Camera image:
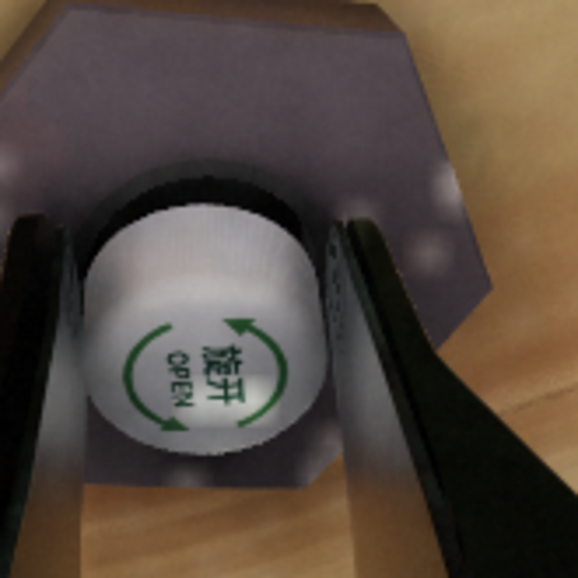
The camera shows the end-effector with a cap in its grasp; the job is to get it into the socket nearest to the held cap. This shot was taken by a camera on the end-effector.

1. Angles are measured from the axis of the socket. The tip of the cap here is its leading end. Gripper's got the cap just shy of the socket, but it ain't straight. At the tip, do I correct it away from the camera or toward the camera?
Away

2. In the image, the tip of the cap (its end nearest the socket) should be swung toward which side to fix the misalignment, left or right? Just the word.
left

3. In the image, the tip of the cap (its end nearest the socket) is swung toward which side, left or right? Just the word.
right
